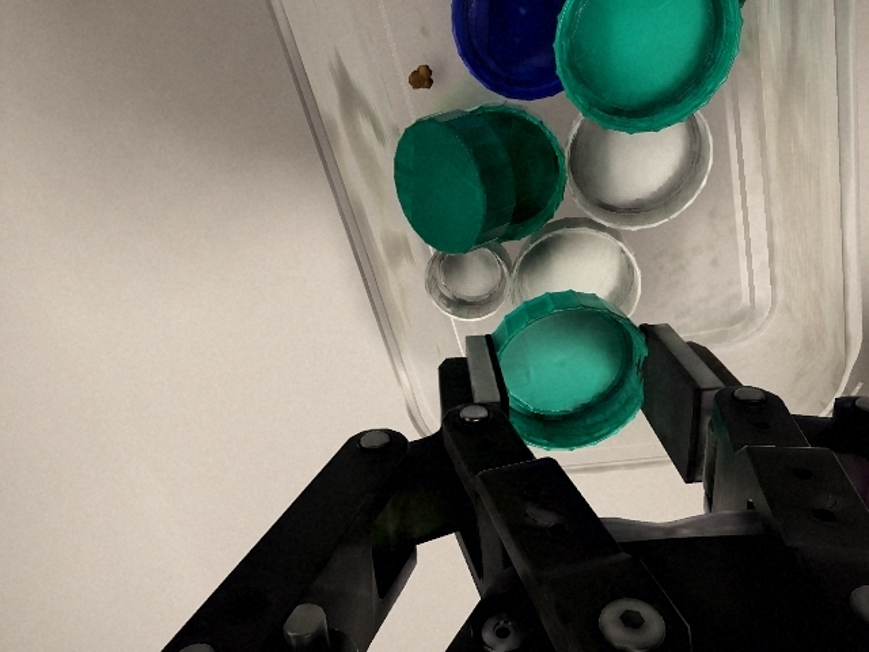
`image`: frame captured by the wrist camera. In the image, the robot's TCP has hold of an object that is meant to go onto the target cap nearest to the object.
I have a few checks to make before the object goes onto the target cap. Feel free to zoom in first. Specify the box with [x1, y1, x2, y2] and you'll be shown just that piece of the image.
[430, 180, 740, 490]
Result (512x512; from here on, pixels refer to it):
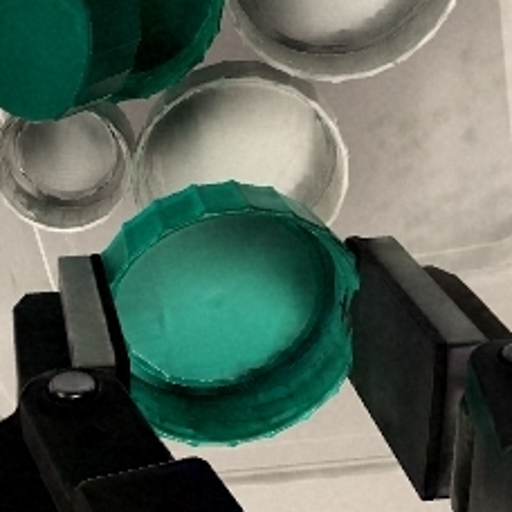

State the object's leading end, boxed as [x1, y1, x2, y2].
[88, 177, 342, 399]

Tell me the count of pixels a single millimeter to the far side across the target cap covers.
4.9

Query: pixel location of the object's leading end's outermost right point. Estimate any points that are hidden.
(343, 283)

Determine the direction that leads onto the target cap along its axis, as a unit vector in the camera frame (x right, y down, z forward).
[0.18, -0.46, 0.87]

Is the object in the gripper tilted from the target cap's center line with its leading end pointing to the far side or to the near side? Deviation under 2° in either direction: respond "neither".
neither

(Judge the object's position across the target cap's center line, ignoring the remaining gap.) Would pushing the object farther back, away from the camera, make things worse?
Yes

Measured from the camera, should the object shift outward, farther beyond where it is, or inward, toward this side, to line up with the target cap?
Inward

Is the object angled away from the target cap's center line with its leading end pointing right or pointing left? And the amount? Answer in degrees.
left, 12°

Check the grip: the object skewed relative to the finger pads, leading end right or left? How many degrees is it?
0°

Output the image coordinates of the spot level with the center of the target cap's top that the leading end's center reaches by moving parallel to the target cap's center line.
(217, 188)

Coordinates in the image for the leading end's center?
(214, 294)

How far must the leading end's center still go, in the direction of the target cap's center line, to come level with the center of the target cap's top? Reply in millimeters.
39.7 mm
